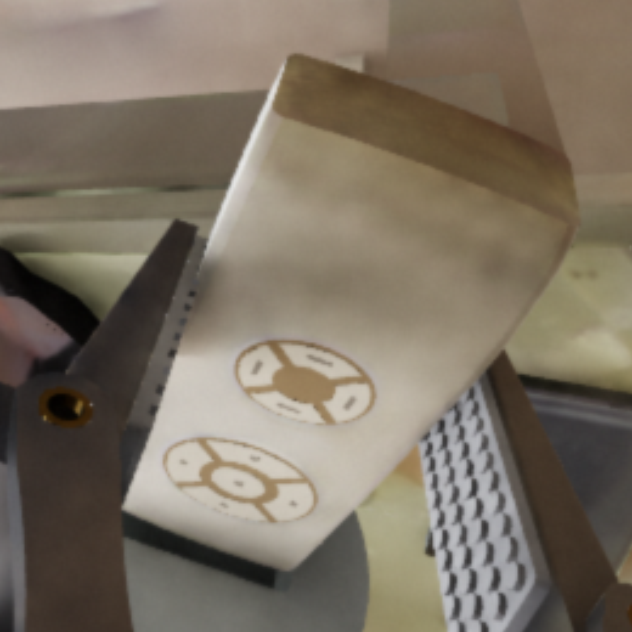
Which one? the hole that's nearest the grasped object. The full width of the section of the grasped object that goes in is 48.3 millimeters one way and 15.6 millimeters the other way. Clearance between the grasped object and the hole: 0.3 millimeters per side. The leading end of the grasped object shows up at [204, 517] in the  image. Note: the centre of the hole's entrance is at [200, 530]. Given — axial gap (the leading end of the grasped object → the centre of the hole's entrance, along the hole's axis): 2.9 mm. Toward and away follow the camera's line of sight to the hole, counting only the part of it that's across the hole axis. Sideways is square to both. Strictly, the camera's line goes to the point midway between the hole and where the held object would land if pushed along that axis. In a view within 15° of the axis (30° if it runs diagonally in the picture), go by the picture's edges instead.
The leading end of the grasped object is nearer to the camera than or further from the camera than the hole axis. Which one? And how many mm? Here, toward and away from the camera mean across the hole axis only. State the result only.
Further, 1.8 mm

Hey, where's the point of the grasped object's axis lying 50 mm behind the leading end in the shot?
[263, 419]

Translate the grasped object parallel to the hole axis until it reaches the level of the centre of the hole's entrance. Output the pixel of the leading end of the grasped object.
[201, 523]

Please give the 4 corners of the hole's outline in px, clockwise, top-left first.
[117, 469], [297, 532], [289, 594], [97, 527]

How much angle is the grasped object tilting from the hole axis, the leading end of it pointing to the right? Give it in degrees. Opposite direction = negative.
-3

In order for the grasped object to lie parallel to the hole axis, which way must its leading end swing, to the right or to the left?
Right

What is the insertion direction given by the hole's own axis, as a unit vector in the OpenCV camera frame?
[-0.26, 0.79, 0.55]

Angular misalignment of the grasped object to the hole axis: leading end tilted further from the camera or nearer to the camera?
Further

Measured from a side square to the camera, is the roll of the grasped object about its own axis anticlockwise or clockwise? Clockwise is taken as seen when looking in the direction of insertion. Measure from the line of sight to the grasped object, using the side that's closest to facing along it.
Anticlockwise

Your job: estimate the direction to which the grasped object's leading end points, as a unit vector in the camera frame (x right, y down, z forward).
[-0.26, 0.71, 0.65]

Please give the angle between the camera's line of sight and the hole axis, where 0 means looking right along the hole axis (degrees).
32 degrees

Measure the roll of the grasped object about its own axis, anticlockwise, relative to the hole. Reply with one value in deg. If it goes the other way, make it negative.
-1

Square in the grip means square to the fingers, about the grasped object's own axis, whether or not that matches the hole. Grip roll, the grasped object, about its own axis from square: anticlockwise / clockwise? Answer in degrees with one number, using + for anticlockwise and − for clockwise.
0
